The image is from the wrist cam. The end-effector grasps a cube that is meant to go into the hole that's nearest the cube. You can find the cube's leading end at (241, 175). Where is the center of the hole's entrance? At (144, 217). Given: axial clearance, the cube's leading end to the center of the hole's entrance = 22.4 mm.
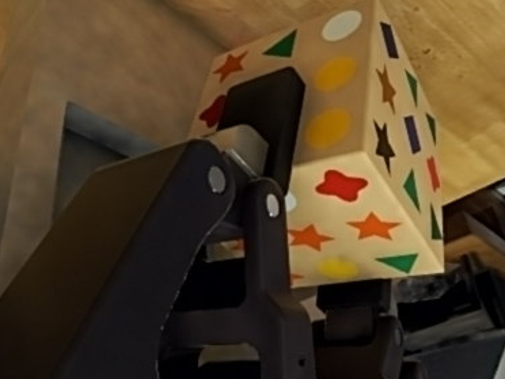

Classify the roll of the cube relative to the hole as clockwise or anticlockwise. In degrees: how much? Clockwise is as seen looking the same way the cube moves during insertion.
12° clockwise

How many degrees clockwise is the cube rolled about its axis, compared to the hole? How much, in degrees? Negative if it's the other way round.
12

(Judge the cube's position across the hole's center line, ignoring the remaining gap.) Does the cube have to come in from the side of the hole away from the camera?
Yes

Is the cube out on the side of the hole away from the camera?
Yes

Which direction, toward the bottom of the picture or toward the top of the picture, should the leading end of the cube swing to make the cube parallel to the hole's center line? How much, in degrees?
14° down
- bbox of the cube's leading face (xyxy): [164, 58, 293, 291]
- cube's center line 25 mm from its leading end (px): (307, 159)
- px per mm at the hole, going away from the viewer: 2.2
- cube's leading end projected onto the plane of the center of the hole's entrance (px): (194, 201)
